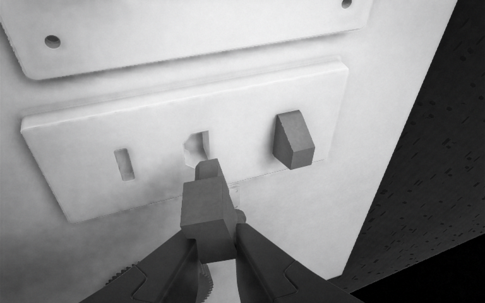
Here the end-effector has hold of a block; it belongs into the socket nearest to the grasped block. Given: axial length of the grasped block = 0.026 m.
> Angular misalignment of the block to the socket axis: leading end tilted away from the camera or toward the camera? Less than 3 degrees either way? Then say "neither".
Away
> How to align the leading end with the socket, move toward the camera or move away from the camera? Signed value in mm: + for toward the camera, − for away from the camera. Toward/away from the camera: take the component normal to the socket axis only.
-6.1
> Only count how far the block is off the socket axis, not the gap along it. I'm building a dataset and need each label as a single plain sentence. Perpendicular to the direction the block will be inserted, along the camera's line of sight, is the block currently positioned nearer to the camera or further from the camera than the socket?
It is positioned nearer to the camera.
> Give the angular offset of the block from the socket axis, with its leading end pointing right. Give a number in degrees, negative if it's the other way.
16
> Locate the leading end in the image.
[212, 177]
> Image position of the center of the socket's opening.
[197, 151]
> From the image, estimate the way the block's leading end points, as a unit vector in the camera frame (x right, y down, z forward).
[-0.06, -0.69, 0.72]
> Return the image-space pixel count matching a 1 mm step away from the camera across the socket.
1.8
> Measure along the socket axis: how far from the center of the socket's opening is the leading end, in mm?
20.1 mm
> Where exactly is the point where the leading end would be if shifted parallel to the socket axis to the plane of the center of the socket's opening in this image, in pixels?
[197, 139]
